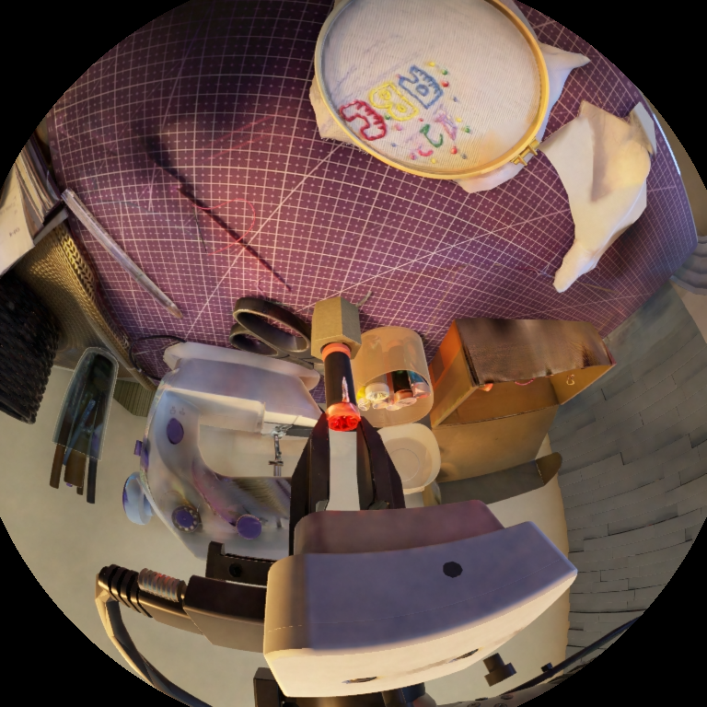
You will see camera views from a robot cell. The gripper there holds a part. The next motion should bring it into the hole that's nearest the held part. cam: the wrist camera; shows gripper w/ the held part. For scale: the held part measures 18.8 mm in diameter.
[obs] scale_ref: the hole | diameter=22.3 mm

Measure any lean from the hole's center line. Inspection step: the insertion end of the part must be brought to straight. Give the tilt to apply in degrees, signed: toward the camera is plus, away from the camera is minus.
14°
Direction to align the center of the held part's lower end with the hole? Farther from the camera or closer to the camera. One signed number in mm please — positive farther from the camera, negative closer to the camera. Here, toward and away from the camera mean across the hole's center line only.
7
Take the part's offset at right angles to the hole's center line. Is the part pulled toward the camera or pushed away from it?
pulled
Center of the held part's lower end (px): (336, 353)
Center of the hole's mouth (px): (335, 350)
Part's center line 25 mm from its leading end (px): (338, 381)
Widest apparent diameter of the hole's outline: 31 px
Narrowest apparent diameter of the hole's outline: 17 px
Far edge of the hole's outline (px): (336, 358)
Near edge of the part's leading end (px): (335, 342)
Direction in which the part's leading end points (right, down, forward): [-0.11, -0.69, 0.72]
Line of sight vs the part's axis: 43 deg
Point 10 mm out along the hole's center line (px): (336, 362)
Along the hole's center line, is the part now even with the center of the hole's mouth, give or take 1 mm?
No
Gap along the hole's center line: 7 mm
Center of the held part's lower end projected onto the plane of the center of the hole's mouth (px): (335, 345)
